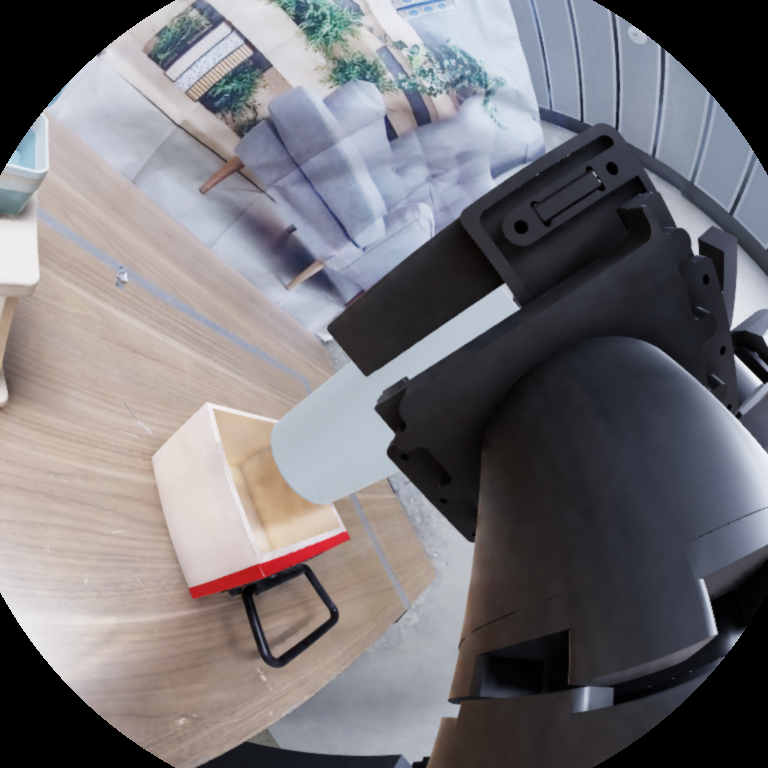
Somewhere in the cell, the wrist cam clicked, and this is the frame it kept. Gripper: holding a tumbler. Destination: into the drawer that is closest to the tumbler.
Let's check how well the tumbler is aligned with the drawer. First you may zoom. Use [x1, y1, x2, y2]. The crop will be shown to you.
[130, 360, 370, 600]
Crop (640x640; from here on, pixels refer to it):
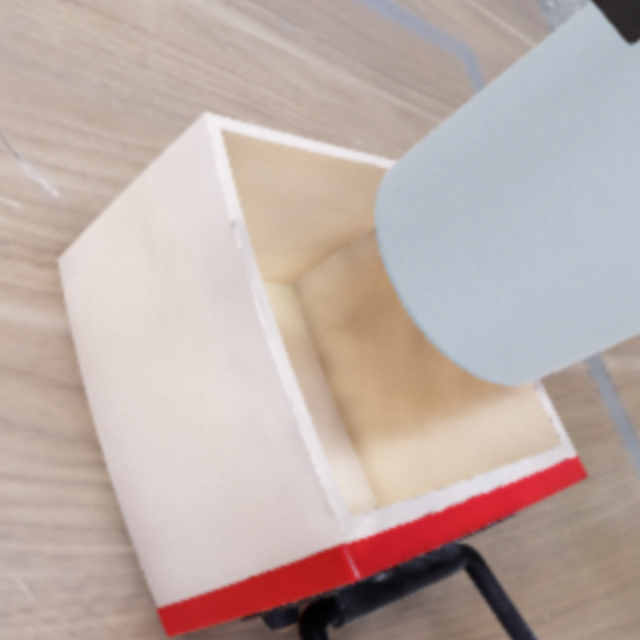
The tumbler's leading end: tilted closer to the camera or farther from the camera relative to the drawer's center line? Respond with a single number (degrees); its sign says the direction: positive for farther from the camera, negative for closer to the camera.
4
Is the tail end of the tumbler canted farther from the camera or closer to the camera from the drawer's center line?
closer
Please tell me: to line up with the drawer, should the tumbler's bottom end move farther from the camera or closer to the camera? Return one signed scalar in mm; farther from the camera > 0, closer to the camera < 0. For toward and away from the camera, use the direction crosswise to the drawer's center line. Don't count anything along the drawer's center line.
-5.3
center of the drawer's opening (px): [403, 310]
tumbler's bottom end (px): [468, 269]
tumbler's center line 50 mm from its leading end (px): [607, 182]
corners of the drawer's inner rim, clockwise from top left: [219, 126], [441, 179], [562, 445], [350, 519]
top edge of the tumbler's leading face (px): [402, 160]
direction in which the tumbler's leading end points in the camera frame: [-0.81, 0.54, 0.21]
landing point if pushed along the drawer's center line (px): [410, 304]
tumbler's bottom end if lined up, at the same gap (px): [461, 275]
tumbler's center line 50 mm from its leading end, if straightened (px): [611, 180]
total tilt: 4 degrees
